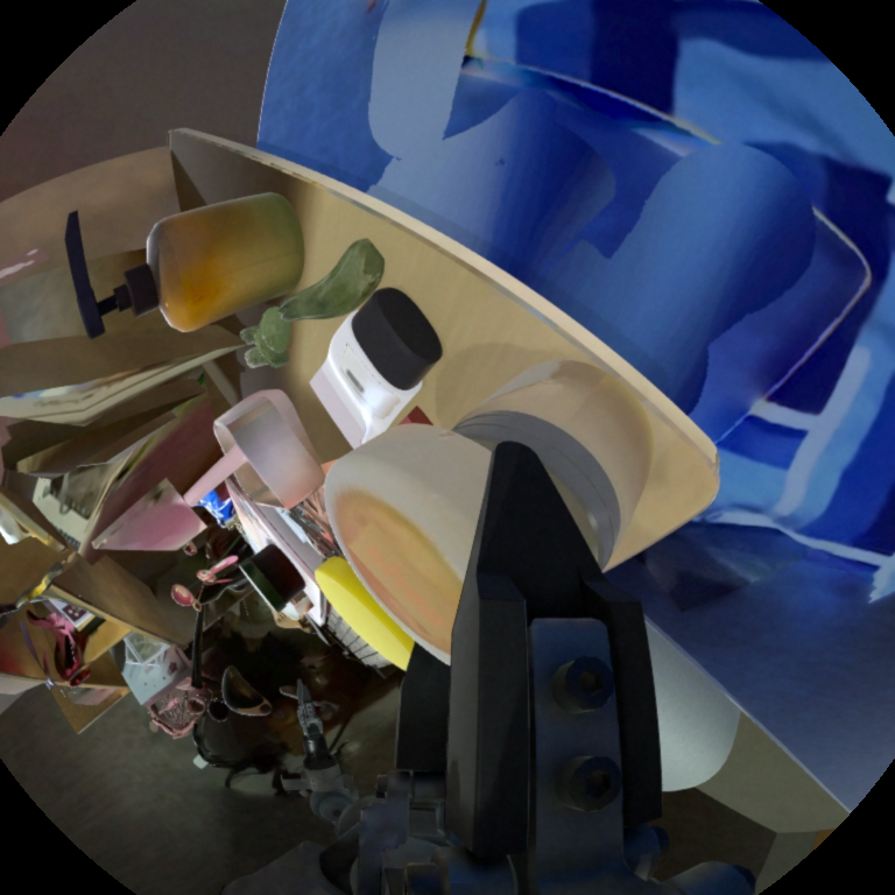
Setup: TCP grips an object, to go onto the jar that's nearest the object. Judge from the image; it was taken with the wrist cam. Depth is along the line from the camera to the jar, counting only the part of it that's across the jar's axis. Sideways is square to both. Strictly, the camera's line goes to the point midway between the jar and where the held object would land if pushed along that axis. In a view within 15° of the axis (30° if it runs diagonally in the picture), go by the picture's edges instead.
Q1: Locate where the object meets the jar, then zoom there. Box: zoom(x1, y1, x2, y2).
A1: zoom(220, 260, 620, 660)
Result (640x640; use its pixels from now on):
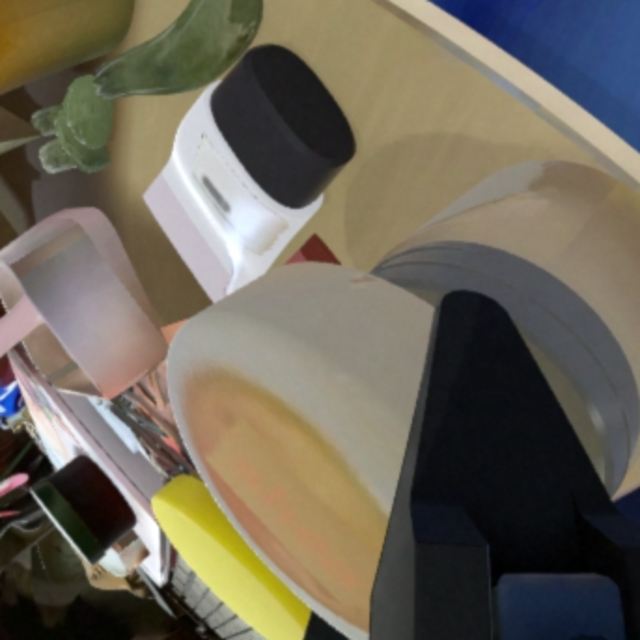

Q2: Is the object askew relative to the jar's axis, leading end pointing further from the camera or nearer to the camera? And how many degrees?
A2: 1° further

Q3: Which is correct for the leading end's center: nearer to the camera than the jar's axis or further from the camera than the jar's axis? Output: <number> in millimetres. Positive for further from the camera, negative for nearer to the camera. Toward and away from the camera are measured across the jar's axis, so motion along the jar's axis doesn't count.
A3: -6.7
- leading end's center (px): (385, 465)
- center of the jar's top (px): (451, 430)
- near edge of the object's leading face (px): (484, 342)

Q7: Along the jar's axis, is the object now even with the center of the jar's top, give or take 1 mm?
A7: no
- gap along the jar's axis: 17.8 mm
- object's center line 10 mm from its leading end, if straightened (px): (345, 509)
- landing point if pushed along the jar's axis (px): (447, 397)
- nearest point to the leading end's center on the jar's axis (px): (393, 498)
